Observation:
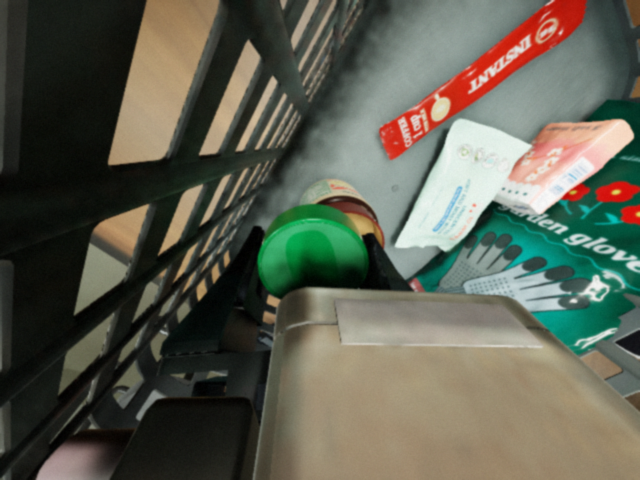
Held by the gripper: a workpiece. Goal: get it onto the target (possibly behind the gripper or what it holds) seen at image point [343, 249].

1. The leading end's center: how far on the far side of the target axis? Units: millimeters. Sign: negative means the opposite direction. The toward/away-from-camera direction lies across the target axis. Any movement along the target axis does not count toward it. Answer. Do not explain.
-6.6

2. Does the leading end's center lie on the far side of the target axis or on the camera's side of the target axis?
Camera's side

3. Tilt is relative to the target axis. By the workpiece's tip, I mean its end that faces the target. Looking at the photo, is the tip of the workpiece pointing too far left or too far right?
It's pointing too far right.

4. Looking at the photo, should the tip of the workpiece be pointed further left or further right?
It should be pointed further left.

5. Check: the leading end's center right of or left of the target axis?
Left

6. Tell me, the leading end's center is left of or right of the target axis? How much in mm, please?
20.9 mm left
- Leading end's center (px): (313, 250)
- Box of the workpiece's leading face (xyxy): [263, 203, 361, 287]
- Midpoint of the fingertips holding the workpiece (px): (313, 235)
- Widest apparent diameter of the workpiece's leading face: 99 px
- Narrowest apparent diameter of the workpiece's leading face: 83 px
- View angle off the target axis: 34°
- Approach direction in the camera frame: [-0.08, -0.49, 0.87]
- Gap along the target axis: 2.8 mm
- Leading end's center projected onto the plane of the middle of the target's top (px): (313, 248)
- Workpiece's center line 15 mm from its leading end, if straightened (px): (314, 263)
